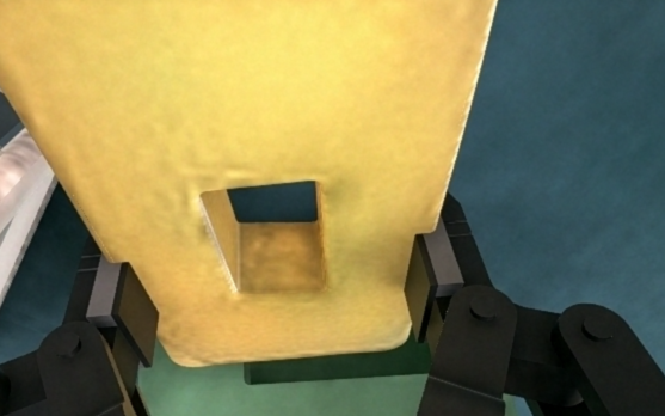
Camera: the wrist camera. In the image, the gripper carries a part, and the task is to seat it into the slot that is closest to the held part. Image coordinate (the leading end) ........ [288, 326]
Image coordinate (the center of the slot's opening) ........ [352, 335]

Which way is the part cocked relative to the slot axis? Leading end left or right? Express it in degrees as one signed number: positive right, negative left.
8
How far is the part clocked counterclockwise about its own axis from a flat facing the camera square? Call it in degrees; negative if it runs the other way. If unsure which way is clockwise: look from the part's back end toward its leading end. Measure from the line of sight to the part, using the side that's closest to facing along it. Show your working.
Across its leading end, its midline runs from [189, 335] to [388, 317]
Square to the camera, that would run from [189, 342] to [386, 310]
So it's rolled about 5° clockwise
Final answer: -5
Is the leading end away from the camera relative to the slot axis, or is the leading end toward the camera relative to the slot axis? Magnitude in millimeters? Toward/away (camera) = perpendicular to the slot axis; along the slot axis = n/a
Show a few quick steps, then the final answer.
Leading end at [288, 326], slot at [352, 335]
Gap along the axis ≈ 14.5 mm
Pushed straight in, it lands at [288, 339]
Its miss has a component of 18.9 px toward the camera
Scale that way ≈ 2.71 px/mm
Offset = 18.9 / 2.71 = 7.0 mm
Final answer: 7.0 mm toward
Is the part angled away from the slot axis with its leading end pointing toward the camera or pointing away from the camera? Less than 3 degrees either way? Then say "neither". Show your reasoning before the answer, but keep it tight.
Leading end at [288, 326]
50 mm back along its center line: [272, 225]
If it were straight, that would be at [290, 259]
The difference has a component of 31.2 px away from the camera
At about 3.79 px/mm, that's 31.2 / 3.79 = 8.2 mm
Its back end leans asin(8.2 / 50) = 9° that way, so its leading end points toward the camera
Final answer: Toward
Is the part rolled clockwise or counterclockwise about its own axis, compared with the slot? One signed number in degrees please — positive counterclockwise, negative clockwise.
0
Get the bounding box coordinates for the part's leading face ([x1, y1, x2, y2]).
[187, 285, 395, 370]
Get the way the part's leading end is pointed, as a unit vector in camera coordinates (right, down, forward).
[0.07, 0.56, 0.83]
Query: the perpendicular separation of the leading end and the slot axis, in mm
22.8
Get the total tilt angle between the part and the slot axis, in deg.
12
